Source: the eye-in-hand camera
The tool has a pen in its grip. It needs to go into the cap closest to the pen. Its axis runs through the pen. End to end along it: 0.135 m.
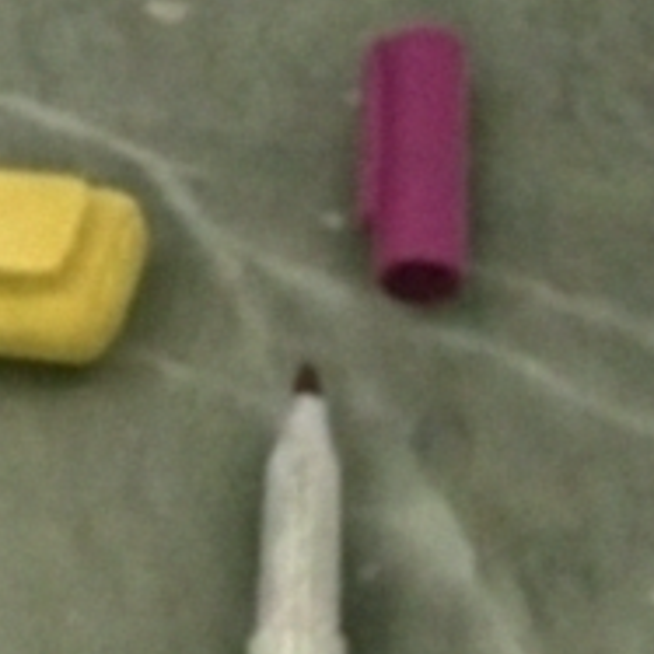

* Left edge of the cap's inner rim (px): [381, 280]
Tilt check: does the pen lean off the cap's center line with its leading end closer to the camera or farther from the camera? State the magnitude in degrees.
1° farther
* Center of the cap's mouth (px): [419, 282]
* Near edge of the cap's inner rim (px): [421, 260]
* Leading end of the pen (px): [307, 363]
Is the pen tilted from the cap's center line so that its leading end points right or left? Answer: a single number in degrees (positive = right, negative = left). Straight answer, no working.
0
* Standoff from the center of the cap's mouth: 17.2 mm
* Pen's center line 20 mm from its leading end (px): [301, 515]
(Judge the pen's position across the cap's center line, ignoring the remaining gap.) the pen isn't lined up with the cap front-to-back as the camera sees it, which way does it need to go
back, away from the camera
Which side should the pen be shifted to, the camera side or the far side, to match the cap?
The far side, 7.3 mm.
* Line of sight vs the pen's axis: 57°
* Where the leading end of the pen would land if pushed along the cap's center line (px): [313, 245]
